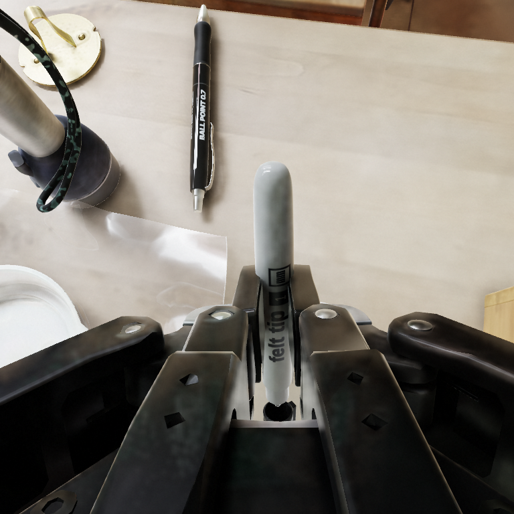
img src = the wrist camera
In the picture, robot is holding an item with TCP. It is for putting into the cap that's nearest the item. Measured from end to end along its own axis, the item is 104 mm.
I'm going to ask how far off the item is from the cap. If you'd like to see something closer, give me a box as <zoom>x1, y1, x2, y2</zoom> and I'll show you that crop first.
<zoom>210, 320, 320, 430</zoom>
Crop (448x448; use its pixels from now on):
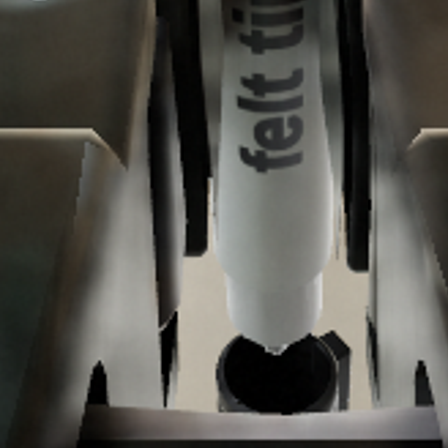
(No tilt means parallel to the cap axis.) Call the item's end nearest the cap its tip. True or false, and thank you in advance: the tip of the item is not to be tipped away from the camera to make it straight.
True
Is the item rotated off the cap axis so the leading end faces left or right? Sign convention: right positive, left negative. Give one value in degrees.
0.4
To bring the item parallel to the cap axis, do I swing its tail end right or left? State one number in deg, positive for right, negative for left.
0.4
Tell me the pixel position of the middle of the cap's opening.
(277, 369)
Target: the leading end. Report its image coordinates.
(275, 347)
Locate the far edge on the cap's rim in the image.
(276, 325)
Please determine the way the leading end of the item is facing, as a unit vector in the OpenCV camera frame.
[0.04, 0.80, 0.59]
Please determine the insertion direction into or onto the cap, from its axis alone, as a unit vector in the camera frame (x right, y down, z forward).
[0.03, 0.87, 0.49]
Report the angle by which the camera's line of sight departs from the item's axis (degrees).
33.2°
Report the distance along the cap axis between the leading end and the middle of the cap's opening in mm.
3 mm
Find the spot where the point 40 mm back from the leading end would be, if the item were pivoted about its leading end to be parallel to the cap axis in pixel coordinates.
(272, 34)
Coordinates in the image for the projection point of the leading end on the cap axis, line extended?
(277, 347)
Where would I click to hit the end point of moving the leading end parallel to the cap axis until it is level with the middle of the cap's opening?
(275, 369)
